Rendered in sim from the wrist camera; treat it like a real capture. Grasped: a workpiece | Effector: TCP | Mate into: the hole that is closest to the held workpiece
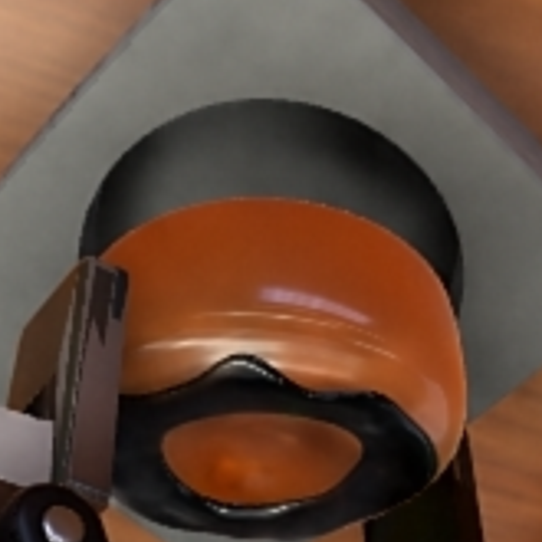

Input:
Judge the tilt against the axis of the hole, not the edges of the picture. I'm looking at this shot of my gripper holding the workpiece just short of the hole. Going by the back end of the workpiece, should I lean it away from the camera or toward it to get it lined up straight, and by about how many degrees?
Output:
Toward the camera, 19°
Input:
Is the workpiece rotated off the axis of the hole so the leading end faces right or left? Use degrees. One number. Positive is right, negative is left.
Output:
-6
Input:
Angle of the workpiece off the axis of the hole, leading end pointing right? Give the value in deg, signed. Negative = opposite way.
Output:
-6
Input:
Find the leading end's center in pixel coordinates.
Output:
[263, 324]
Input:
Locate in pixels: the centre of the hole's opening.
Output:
[268, 283]
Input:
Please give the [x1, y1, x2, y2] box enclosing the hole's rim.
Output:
[79, 98, 463, 439]
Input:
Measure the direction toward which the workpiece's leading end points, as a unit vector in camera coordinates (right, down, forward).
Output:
[-0.05, -0.80, 0.60]
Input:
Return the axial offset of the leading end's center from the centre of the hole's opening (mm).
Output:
13 mm
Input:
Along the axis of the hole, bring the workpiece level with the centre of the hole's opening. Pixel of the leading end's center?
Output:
[269, 283]
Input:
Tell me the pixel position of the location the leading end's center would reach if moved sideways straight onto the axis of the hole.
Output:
[262, 324]
